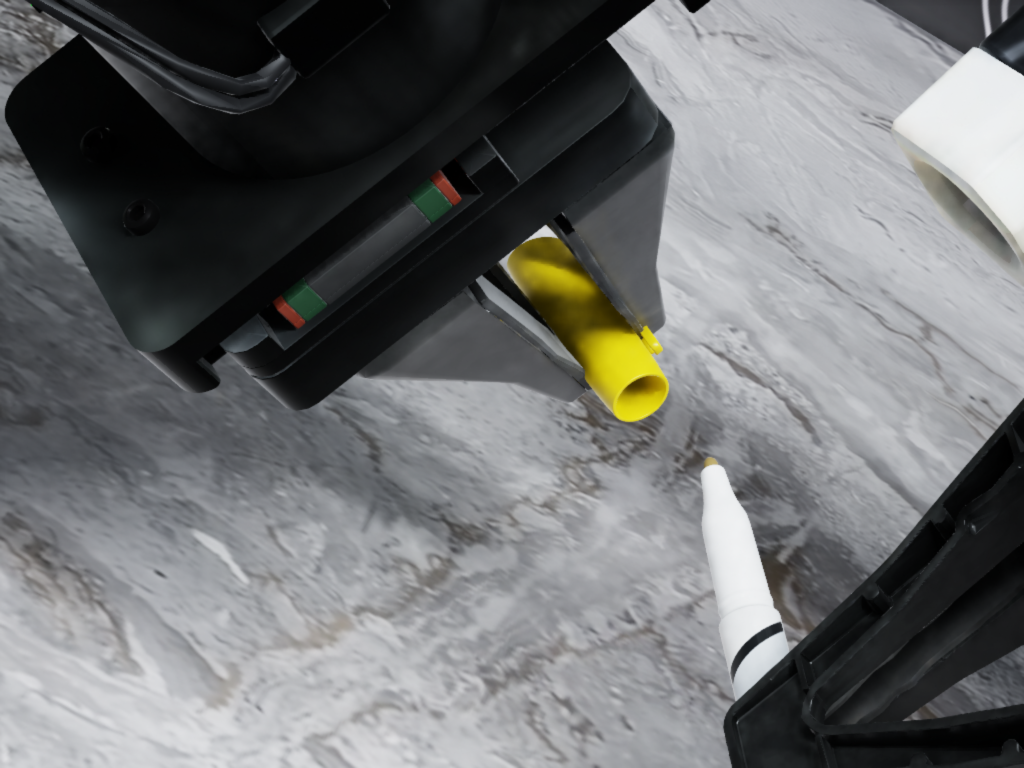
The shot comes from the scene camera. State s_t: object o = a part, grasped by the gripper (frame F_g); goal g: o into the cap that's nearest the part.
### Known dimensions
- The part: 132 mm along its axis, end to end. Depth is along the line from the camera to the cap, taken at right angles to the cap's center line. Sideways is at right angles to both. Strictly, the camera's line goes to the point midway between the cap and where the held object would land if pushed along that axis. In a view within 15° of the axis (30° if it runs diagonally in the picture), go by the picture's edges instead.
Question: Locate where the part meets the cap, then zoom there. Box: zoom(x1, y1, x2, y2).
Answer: zoom(510, 300, 870, 660)
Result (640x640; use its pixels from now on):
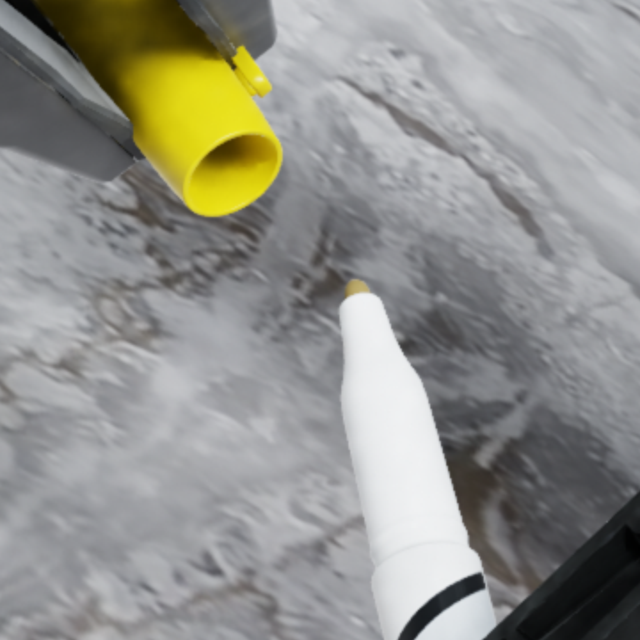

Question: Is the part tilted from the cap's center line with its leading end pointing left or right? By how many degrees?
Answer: Right, 19 degrees

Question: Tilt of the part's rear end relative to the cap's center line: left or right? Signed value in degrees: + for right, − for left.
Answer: -19

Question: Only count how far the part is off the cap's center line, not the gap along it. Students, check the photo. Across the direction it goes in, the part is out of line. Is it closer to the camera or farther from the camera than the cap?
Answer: Farther

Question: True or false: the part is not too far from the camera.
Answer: False

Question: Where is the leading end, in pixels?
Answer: (353, 280)

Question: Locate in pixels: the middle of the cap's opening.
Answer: (233, 173)

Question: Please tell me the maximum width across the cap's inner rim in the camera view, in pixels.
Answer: 99 px

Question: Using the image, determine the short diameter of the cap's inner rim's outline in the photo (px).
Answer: 62 px

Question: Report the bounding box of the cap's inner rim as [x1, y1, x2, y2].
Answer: [189, 135, 277, 212]

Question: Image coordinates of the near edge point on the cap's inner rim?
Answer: (214, 148)

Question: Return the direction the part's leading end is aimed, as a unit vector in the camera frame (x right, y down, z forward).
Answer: [-0.15, -0.79, 0.59]

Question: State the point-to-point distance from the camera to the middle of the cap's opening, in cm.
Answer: 42.8 cm

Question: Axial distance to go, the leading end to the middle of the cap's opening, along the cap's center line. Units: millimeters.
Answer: 17.6 mm

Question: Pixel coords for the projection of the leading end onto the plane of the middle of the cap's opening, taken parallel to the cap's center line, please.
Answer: (266, 163)

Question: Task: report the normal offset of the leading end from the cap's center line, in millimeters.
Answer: 3.6 mm
